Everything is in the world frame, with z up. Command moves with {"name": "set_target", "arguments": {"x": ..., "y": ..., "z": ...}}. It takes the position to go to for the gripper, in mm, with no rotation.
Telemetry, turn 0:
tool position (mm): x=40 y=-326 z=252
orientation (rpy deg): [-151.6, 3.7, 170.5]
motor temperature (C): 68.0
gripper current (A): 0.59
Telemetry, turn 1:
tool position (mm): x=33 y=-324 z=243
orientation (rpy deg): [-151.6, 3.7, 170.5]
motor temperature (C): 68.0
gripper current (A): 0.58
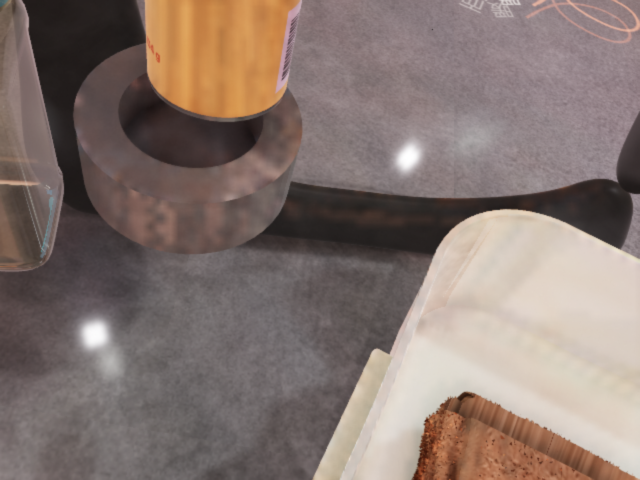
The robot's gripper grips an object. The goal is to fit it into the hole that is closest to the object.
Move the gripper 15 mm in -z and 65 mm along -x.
{"name": "set_target", "arguments": {"x": -32, "y": -324, "z": 228}}
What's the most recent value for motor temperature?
68.0 C
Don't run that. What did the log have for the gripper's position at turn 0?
x=40 y=-326 z=252
